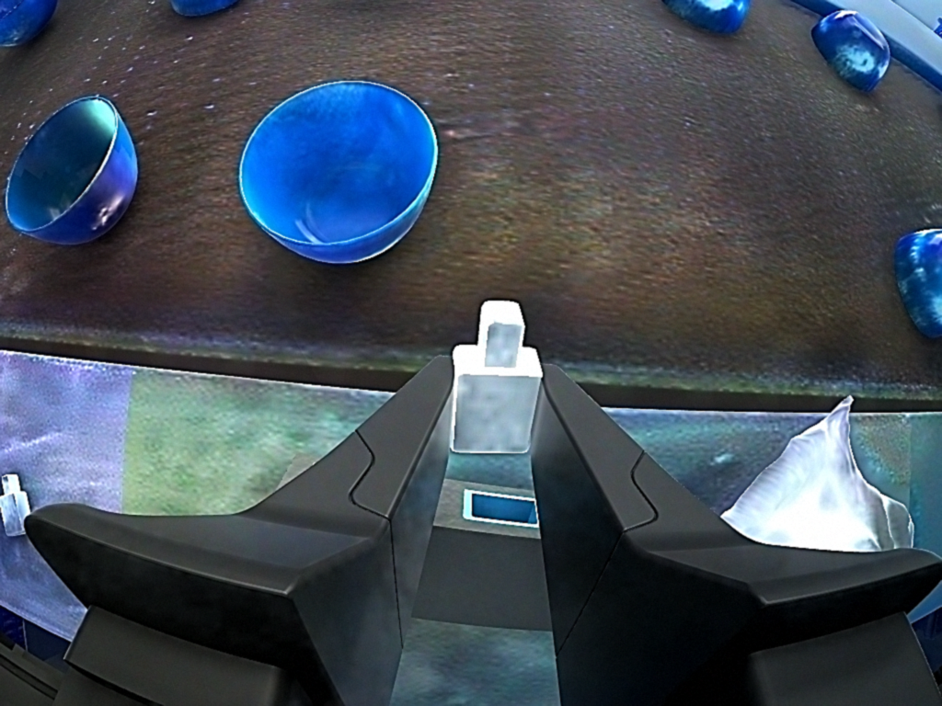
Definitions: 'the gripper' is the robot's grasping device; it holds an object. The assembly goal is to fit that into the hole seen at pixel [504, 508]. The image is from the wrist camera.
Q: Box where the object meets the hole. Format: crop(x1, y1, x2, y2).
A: crop(250, 280, 660, 690)
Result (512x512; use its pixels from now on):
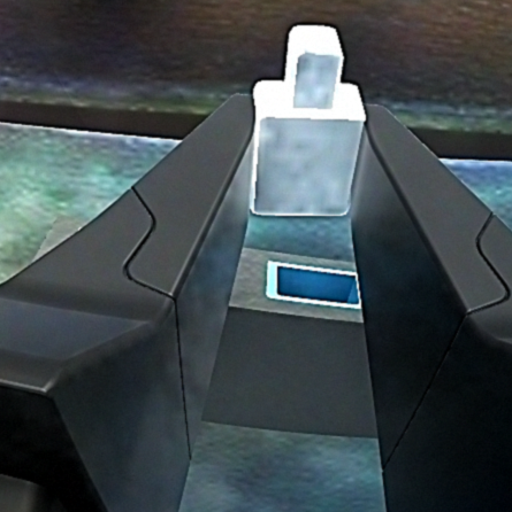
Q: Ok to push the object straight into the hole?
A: No. Swing the object's rear end 3° to the right and 11° further from the camera, pivoting on its leading end. Twist it 5° clockwise, as seen from its rear end. Move the object 8.0 mm to the right and 13.3 mm further from the camera. Then guide it straight in.
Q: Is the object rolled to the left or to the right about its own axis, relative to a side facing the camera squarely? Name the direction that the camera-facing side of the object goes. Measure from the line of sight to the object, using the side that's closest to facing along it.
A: right
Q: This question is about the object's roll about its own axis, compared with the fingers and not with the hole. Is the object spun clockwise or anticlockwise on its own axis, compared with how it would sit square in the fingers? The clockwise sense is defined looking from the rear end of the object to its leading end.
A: anticlockwise
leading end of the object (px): [297, 199]
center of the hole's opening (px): [317, 285]
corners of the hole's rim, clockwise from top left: [277, 265], [355, 275], [359, 305], [276, 295]
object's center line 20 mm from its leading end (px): [309, 106]
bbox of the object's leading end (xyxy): [248, 181, 348, 217]
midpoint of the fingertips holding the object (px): [297, 126]
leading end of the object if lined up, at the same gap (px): [348, 174]
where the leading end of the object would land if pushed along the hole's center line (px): [270, 316]
